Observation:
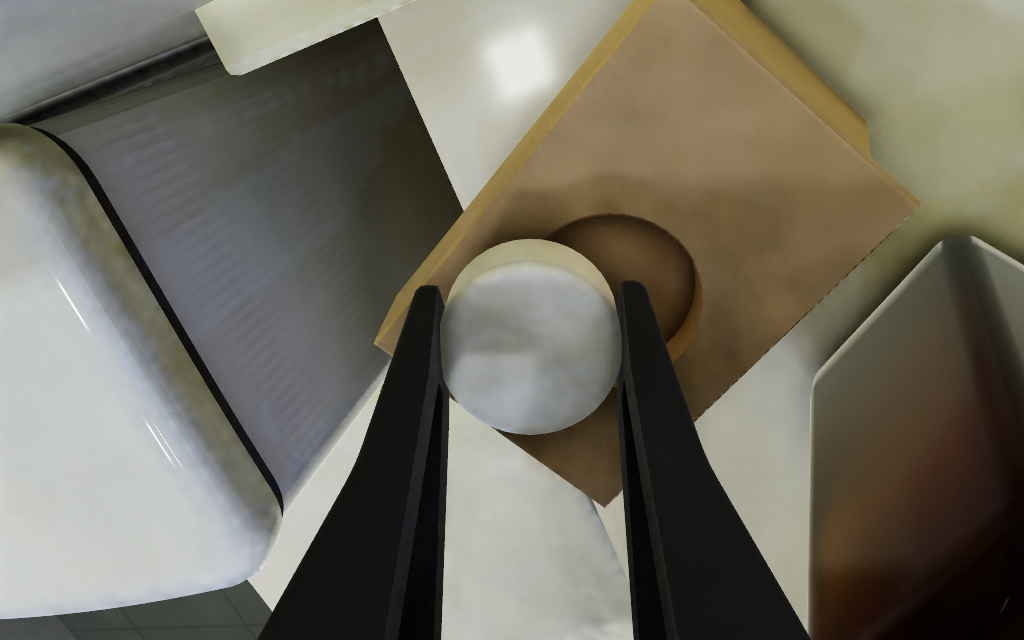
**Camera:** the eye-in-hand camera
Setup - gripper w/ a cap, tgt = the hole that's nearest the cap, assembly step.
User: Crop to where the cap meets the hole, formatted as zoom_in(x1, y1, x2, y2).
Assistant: zoom_in(220, 0, 790, 570)
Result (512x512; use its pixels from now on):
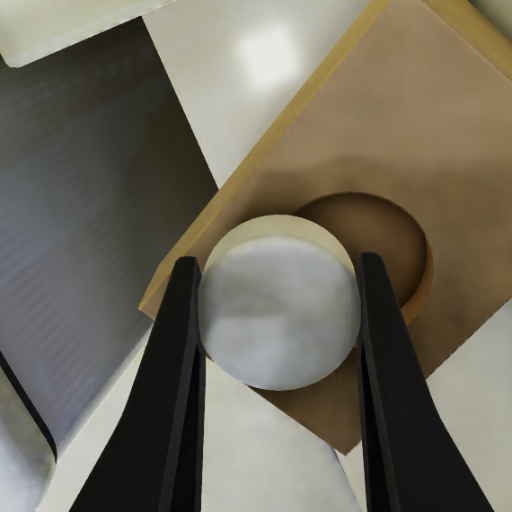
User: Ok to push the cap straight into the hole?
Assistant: No. Swing the cap's tail end 5 degrees away from the viewer, pivoting on its leading end. Move the cap 13.9 mm to the right. Then slide it straight in.
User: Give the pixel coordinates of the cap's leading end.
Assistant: (279, 290)
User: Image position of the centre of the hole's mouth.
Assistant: (348, 273)
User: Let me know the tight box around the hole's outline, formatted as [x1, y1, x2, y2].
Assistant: [264, 192, 433, 347]
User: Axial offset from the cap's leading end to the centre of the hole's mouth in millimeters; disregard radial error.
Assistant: 6.4 mm
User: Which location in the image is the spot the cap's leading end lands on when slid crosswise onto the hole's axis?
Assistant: (350, 285)
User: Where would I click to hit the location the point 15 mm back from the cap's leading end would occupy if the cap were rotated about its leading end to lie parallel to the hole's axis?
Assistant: (276, 323)
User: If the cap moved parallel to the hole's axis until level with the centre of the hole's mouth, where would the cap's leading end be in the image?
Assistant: (280, 277)
